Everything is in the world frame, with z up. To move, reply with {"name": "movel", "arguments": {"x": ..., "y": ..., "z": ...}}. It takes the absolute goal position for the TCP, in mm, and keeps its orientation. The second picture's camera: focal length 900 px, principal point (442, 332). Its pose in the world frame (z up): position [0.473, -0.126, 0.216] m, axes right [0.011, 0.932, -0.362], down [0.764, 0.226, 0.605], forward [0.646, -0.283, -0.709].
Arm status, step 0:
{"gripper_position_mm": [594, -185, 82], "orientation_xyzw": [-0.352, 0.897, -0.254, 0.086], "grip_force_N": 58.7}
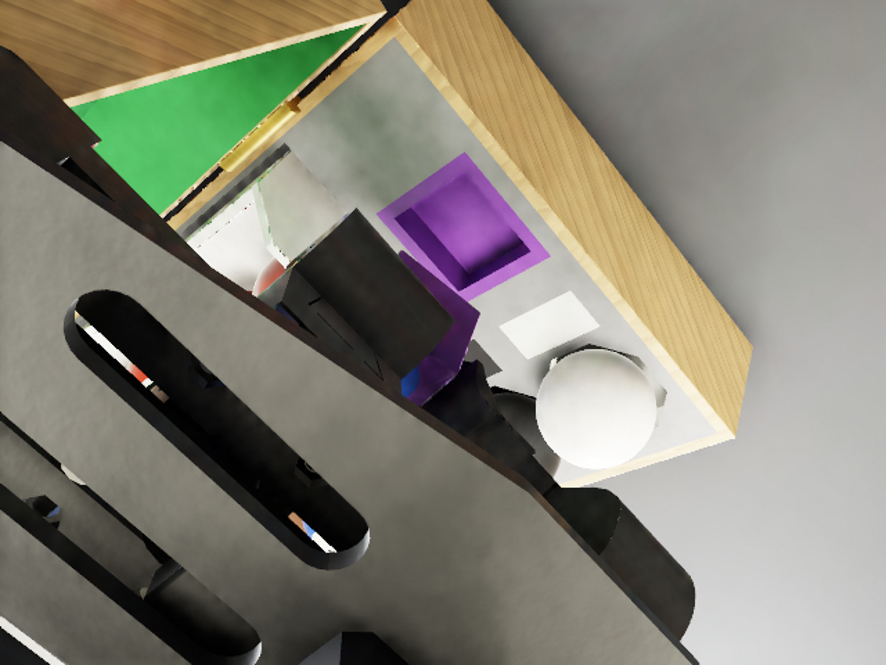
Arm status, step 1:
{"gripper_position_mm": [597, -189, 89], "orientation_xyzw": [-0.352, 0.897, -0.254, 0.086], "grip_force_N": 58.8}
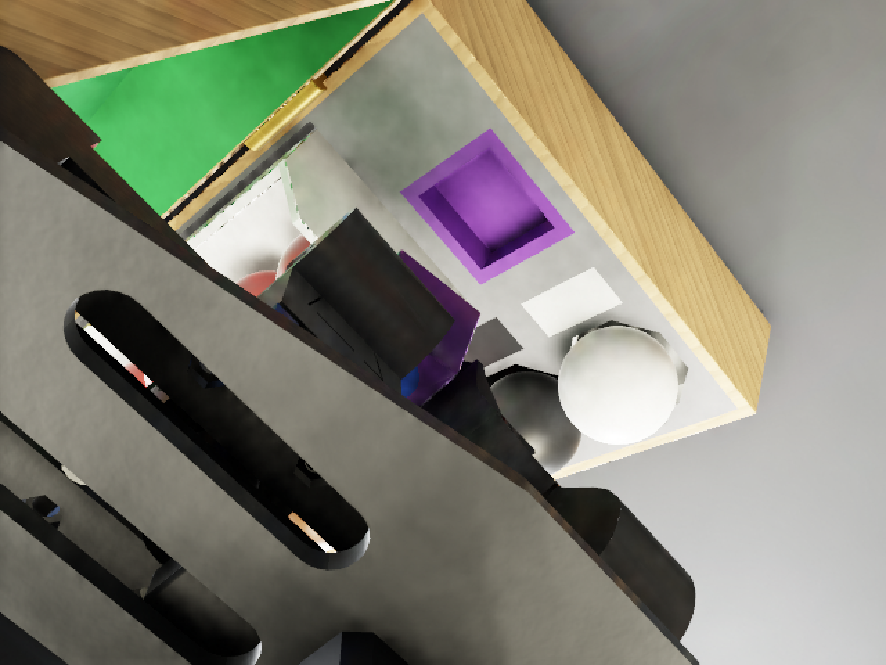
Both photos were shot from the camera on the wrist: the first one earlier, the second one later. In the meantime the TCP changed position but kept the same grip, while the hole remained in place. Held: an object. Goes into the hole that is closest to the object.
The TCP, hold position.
{"name": "movel", "arguments": {"x": 597, "y": -189, "z": 89}}

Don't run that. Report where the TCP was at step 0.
[594, -185, 82]

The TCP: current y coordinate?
-189 mm
